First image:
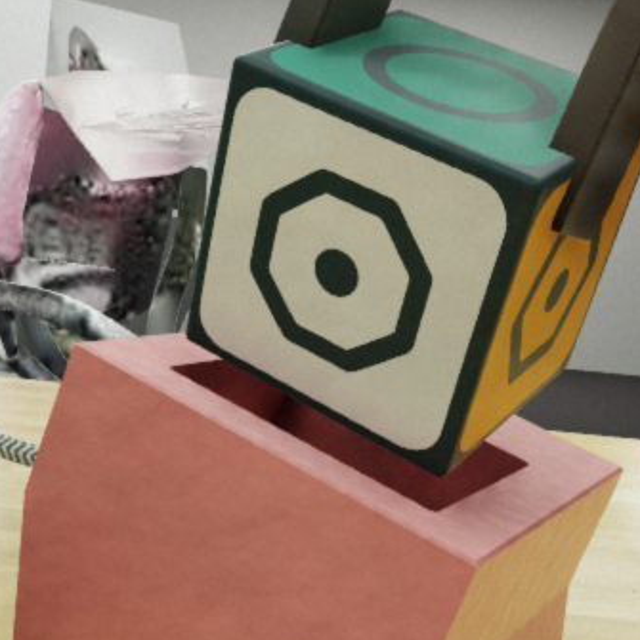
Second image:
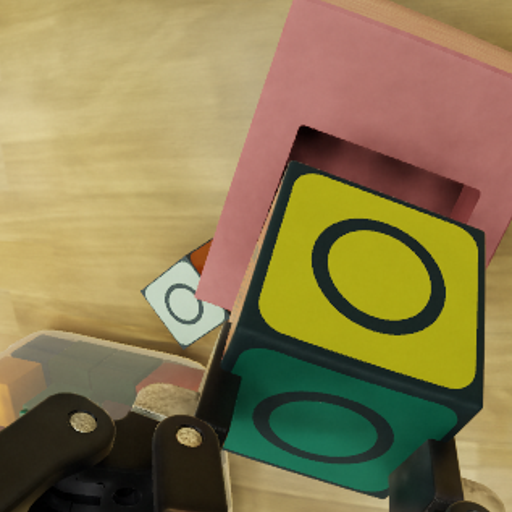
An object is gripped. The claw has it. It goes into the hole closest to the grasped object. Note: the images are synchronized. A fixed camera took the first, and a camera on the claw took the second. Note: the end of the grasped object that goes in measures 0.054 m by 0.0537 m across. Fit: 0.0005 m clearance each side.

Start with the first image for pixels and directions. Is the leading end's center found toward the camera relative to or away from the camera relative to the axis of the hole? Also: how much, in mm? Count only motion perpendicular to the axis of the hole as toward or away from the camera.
0 mm

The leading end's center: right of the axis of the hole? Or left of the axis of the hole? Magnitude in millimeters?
1 mm left

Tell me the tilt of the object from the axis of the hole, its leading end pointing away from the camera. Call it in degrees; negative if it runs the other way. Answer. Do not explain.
17

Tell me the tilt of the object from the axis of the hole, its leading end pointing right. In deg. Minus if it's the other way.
6

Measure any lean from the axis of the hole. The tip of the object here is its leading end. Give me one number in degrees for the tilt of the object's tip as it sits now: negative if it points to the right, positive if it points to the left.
-6°
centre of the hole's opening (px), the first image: [358, 418]
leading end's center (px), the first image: [381, 355]
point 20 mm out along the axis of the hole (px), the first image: [398, 321]
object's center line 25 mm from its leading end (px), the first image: [415, 235]
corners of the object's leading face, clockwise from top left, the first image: [180, 339], [336, 257], [568, 369], [440, 483]
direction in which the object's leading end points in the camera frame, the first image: [-0.18, 0.83, 0.52]
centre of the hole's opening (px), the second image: [358, 240]
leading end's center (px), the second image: [355, 261]
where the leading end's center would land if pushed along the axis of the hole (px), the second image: [356, 240]
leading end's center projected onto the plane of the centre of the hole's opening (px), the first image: [356, 417]

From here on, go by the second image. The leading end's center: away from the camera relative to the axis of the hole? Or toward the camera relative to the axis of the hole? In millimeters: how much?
0 mm
